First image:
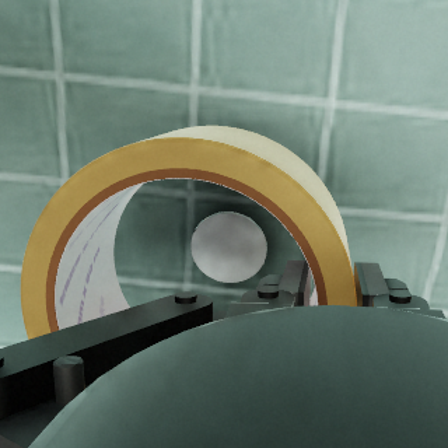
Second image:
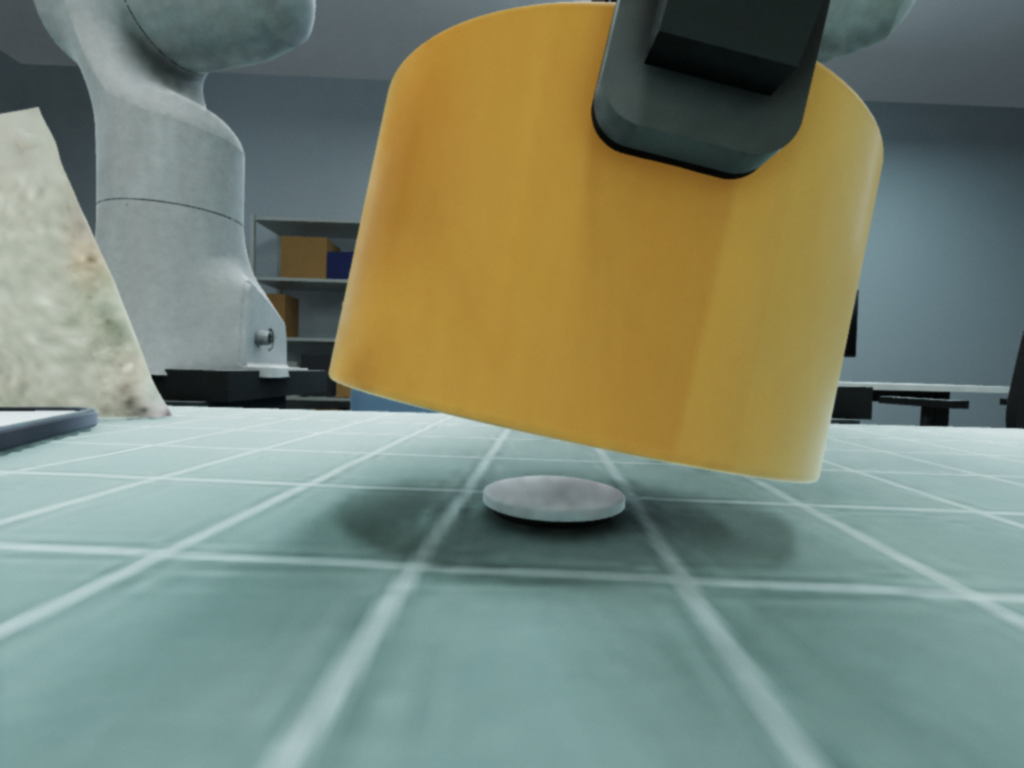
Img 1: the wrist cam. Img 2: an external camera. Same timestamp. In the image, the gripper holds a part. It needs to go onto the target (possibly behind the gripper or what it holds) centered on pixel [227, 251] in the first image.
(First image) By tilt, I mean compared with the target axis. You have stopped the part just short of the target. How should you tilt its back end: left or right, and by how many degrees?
Right, 4.5°

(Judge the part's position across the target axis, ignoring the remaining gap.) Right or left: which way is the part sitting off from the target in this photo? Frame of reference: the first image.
left

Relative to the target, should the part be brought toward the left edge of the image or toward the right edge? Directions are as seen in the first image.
It should be brought toward the right edge.

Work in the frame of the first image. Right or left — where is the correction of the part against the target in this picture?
Right

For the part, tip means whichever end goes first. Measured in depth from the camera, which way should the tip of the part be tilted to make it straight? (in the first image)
Toward the camera

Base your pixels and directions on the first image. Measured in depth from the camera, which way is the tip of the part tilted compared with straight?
Away from the camera

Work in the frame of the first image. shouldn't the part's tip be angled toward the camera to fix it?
yes

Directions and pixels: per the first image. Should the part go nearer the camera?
No
